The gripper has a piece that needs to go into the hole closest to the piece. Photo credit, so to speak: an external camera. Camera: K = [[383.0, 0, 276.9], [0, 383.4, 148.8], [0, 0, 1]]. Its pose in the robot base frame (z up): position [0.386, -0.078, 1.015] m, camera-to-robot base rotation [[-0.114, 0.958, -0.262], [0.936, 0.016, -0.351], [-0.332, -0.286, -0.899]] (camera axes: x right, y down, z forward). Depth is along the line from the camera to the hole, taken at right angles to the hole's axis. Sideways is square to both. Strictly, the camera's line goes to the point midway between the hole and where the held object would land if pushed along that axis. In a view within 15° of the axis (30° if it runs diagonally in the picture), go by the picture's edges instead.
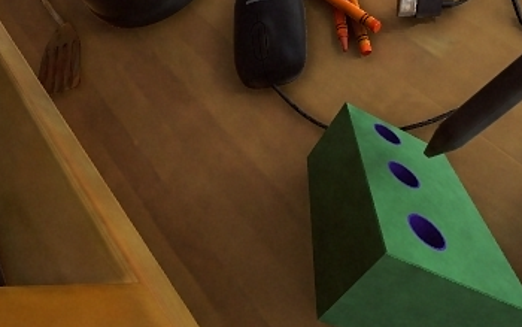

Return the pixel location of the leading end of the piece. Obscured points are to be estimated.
(425, 155)
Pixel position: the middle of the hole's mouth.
(403, 174)
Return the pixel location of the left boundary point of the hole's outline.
(390, 163)
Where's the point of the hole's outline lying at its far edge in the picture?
(408, 169)
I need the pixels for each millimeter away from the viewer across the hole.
0.9
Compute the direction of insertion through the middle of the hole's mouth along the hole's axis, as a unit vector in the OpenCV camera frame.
[-0.46, 0.73, 0.50]
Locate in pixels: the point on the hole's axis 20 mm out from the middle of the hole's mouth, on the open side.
(433, 141)
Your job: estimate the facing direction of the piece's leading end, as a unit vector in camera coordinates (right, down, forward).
[-0.57, 0.63, 0.52]
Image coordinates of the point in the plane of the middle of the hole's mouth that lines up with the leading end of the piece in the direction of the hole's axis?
(400, 182)
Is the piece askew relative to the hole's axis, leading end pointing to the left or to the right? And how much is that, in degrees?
8° left
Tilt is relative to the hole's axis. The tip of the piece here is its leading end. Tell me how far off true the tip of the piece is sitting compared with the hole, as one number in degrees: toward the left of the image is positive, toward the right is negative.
8°
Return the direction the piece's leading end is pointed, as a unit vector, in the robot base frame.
[0.54, -0.71, -0.46]
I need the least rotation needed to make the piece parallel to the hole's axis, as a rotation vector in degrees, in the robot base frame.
[5, -1, 7]
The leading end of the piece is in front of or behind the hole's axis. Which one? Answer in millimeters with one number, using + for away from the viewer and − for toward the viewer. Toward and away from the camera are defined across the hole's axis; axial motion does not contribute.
-9.3
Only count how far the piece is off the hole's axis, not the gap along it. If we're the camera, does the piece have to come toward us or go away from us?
away from us
